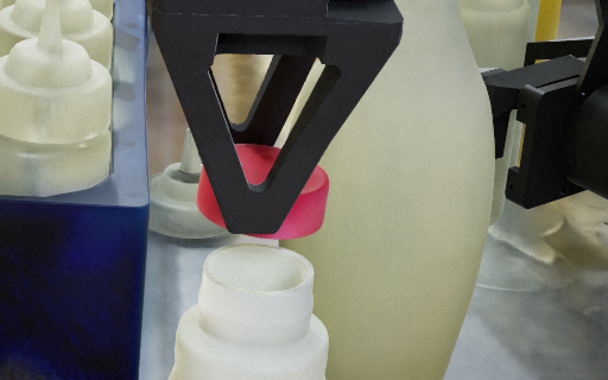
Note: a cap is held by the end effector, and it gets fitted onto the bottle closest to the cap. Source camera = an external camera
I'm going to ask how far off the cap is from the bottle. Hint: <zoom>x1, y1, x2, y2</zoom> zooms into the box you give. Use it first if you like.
<zoom>150, 130, 350, 330</zoom>
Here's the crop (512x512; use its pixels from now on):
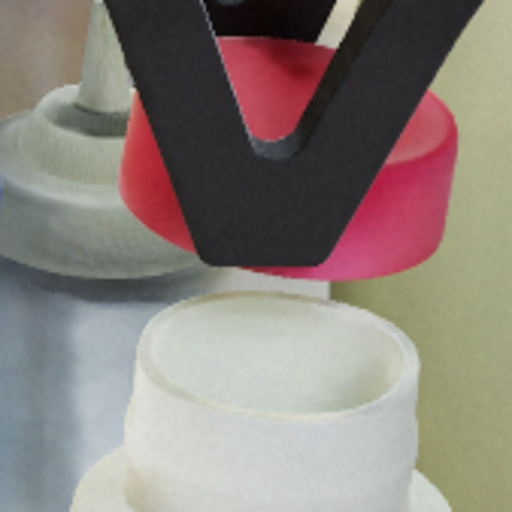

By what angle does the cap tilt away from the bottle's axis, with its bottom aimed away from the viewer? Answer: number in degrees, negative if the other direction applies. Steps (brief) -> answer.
If it were straight, the cap would be seen about 65° from end-on
It's seen about 66° from end-on
Its upper end leans 66 - 65 = 1° away from the viewer, so its bottom points toward the viewer
Final answer: -1

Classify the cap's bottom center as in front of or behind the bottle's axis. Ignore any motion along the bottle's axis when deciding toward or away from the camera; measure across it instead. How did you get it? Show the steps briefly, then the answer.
Bottom at (280, 207), bottle at (279, 353)
Gap along the axis ≈ 11.8 mm
Pushed straight on, it lands at (272, 298)
Its miss has a component of 54.1 px away from the viewer
Scale that way ≈ 3.88 px/mm
Offset = 54.1 / 3.88 = 13.9 mm
Final answer: Behind

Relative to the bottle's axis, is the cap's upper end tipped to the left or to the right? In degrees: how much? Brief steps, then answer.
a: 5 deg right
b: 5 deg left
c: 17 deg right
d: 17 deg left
Bottom at (280, 207)
10 mm back along its center line: (294, 129)
If it were straight, that would be at (287, 129)
The difference has a component of 7.1 px to the right
At about 8.68 px/mm, that's 7.1 / 8.68 = 0.8 mm
Its upper end leans asin(0.8 / 10) = 5° that way, so its bottom points to the left
Final answer: a

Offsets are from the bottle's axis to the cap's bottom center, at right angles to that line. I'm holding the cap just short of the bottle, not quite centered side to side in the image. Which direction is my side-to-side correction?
Rightward.

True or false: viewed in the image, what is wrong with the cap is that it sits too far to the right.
False

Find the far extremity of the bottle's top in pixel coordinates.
(284, 289)

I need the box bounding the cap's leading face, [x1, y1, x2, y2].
[117, 136, 442, 281]

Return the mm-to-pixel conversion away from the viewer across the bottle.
4.0

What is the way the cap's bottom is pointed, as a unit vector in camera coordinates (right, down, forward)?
[-0.17, 0.90, 0.40]

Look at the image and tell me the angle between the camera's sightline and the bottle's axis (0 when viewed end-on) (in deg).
63
